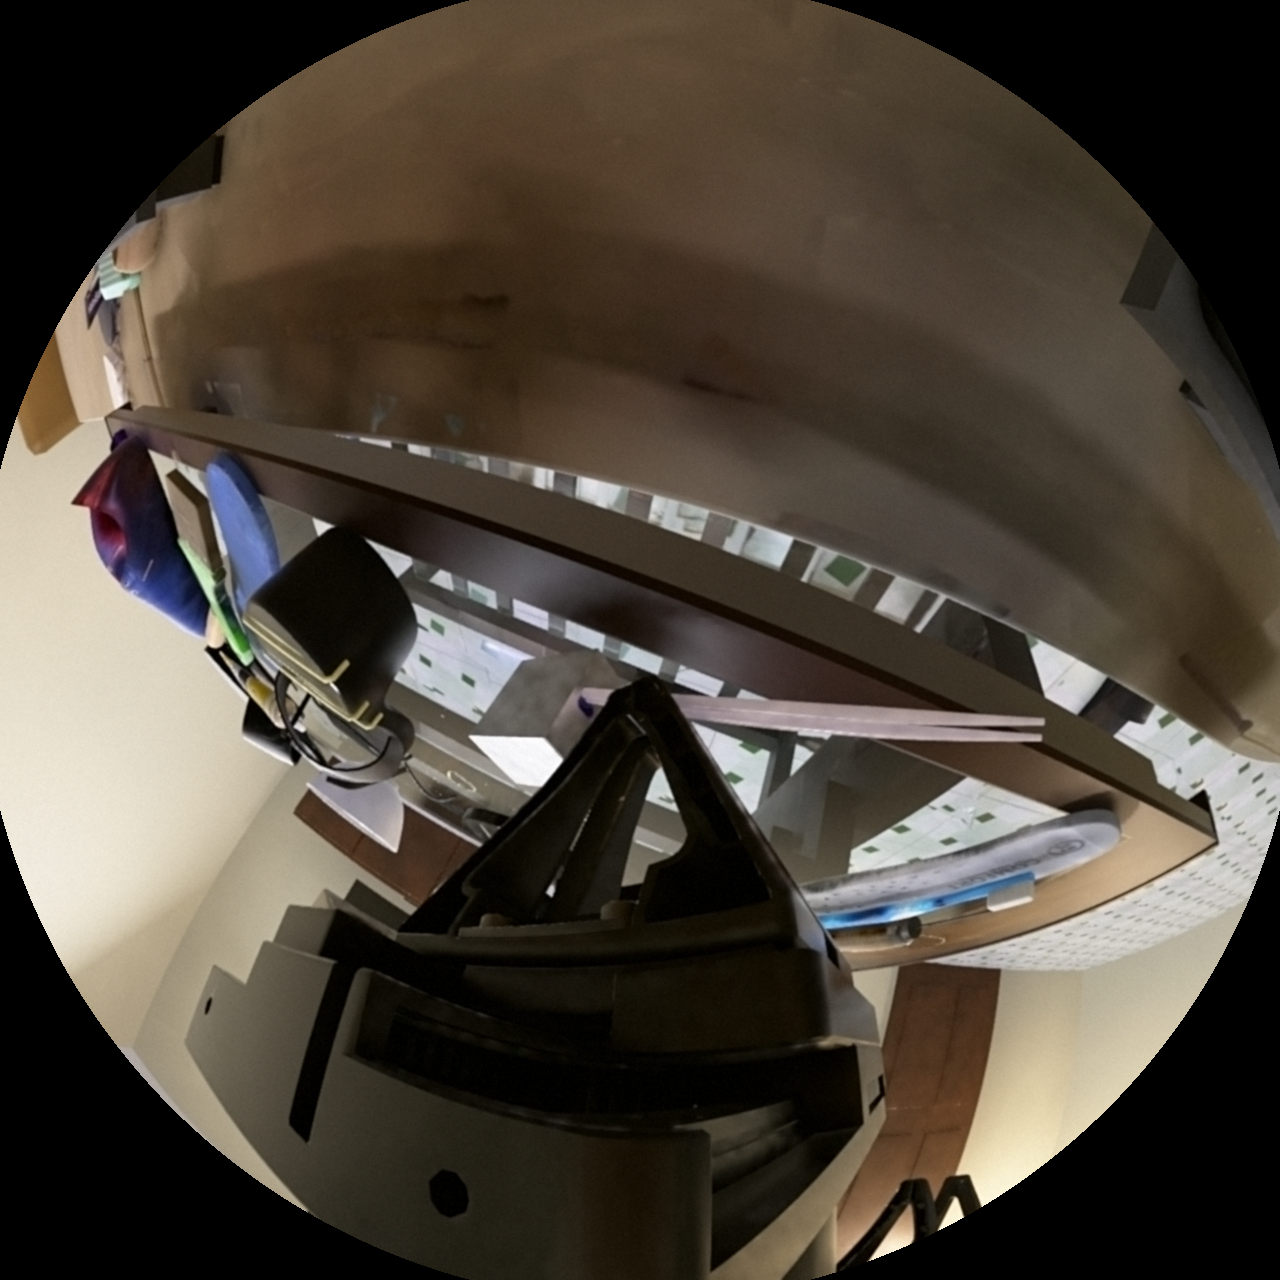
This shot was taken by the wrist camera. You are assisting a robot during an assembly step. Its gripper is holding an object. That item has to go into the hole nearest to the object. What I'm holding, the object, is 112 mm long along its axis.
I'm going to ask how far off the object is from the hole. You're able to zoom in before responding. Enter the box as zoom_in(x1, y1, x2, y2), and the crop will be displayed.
zoom_in(530, 650, 630, 750)
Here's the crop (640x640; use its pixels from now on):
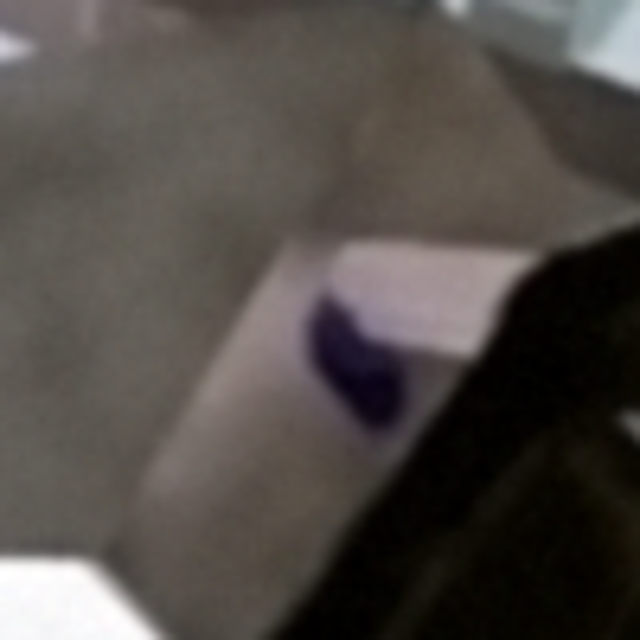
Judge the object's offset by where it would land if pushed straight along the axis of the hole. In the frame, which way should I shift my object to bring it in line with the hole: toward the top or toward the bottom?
bottom
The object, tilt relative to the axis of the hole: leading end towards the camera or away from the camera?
away
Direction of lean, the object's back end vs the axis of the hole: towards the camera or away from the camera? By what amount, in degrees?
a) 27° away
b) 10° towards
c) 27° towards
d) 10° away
b
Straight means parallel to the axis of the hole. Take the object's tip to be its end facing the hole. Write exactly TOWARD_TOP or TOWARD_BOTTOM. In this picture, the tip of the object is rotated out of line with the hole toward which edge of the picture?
TOWARD_TOP
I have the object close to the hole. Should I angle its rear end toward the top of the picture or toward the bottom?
Top
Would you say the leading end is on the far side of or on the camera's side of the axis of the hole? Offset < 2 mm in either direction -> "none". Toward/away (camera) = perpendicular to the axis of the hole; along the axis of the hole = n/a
none
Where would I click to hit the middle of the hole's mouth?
(358, 366)
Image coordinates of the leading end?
(368, 290)
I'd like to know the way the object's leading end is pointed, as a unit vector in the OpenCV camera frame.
[-0.70, 0.02, 0.71]
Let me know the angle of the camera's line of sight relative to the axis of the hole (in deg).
48°
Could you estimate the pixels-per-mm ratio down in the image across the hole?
22.0
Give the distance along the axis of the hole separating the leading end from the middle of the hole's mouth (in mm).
0.8 mm
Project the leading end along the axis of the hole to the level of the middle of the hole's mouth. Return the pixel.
(354, 291)
